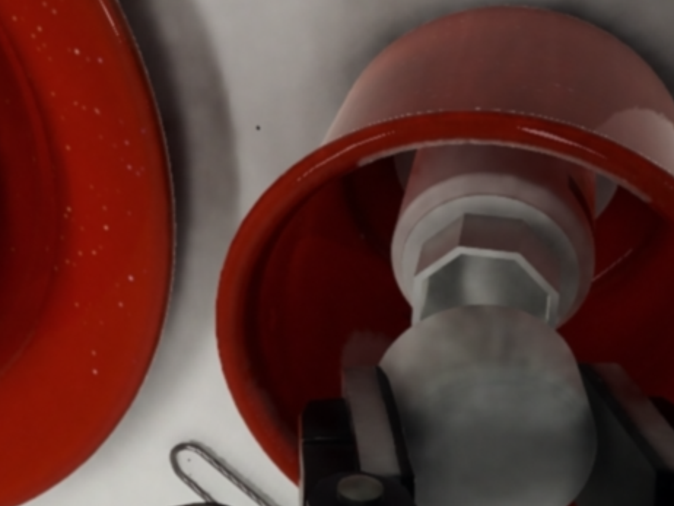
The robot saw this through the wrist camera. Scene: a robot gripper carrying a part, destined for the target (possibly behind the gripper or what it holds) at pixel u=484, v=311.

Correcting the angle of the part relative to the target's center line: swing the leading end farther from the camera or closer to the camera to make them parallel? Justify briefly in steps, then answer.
Leading end at (475, 395)
10 mm back along its center line: (487, 434)
If it were straight, that would be at (469, 436)
The difference has a component of 4.0 px closer to the camera
At about 5.38 px/mm, that's 4.0 / 5.38 = 0.7 mm
Its back end leans asin(0.7 / 10) = 4° that way, so its leading end points farther from the camera
=> Closer
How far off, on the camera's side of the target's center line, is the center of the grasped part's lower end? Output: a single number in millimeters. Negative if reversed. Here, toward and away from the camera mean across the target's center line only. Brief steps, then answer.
Leading end at (475, 395), target at (484, 311)
Gap along the axis ≈ 24.3 mm
Pushed straight on, it lands at (486, 309)
Its miss has a component of 1.7 px closer to the camera
Scale that way ≈ 4.81 px/mm
Offset = 1.7 / 4.81 = 0.4 mm
=> 0.4
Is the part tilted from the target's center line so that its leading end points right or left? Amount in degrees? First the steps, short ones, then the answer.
Leading end at (475, 395)
10 mm back along its center line: (487, 434)
If it were straight, that would be at (469, 436)
The difference has a component of 17.8 px right
At about 7.07 px/mm, that's 17.8 / 7.07 = 2.5 mm
Its back end leans asin(2.5 / 10) = 14° that way, so its leading end points left
=> Left, 14°
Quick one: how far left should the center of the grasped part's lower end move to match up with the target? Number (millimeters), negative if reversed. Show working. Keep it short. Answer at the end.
Leading end at (475, 395), target at (484, 311)
Gap along the axis ≈ 24.3 mm
Pushed straight on, it lands at (486, 309)
Its miss has a component of 2.0 px right
Scale that way ≈ 5.9 px/mm
Offset = 2.0 / 5.9 = 0.3 mm
=> 0.3
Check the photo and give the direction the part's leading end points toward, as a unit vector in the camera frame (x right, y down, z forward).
[0.02, -0.39, 0.92]
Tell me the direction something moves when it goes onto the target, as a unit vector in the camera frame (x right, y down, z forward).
[0.27, -0.43, 0.86]
